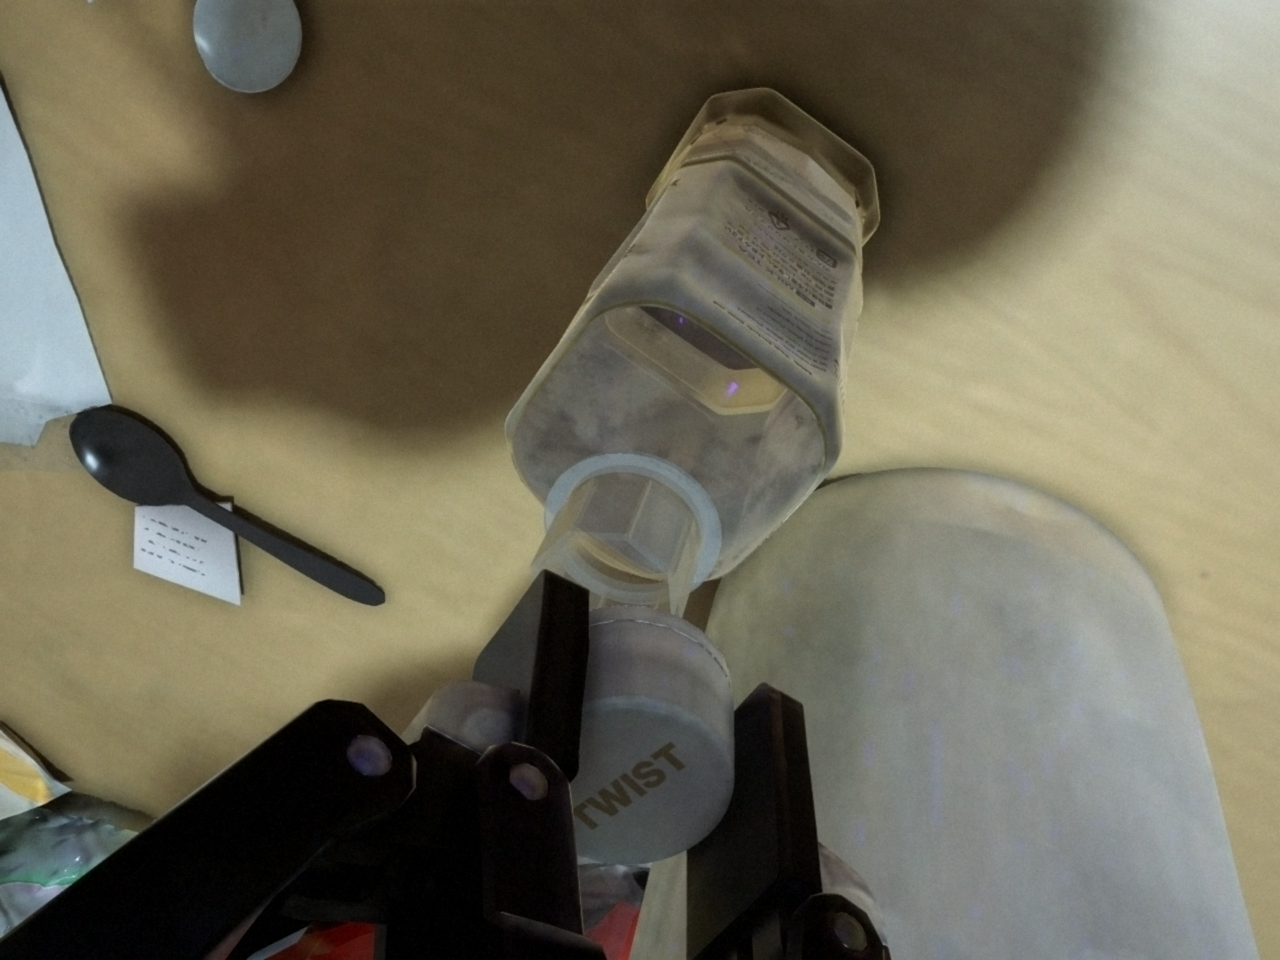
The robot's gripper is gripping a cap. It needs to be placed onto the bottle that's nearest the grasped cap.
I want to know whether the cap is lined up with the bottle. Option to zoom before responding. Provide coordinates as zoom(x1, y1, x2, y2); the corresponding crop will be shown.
zoom(390, 350, 820, 780)
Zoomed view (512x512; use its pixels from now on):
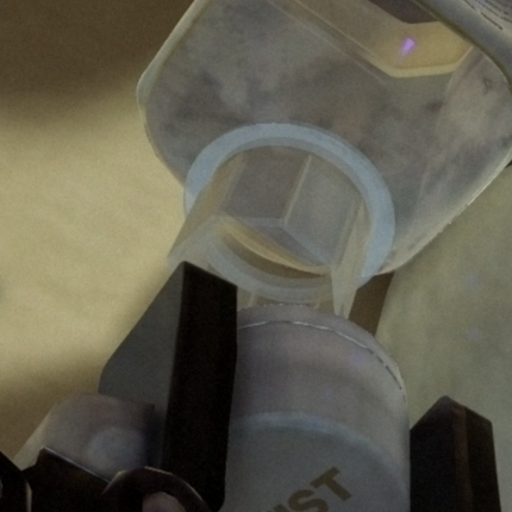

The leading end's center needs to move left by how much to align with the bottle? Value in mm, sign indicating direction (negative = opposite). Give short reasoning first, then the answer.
Leading end at (280, 409), bottle at (255, 292)
Gap along the axis ≈ 22.6 mm
Pushed straight on, it lands at (315, 305)
Its miss has a component of 60.9 px right
Scale that way ≈ 7.13 px/mm
Offset = 60.9 / 7.13 = 8.5 mm
=> 8.5

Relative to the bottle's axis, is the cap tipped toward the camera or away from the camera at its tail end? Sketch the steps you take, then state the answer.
Leading end at (280, 409)
10 mm back along its center line: (281, 459)
If it were straight, that would be at (262, 461)
The difference has a component of 7.2 px toward the camera
At about 6.05 px/mm, that's 7.2 / 6.05 = 1.2 mm
Its tail end leans asin(1.2 / 10) = 7° that way, so its leading end points away from the camera
=> Toward
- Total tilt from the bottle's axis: 14°
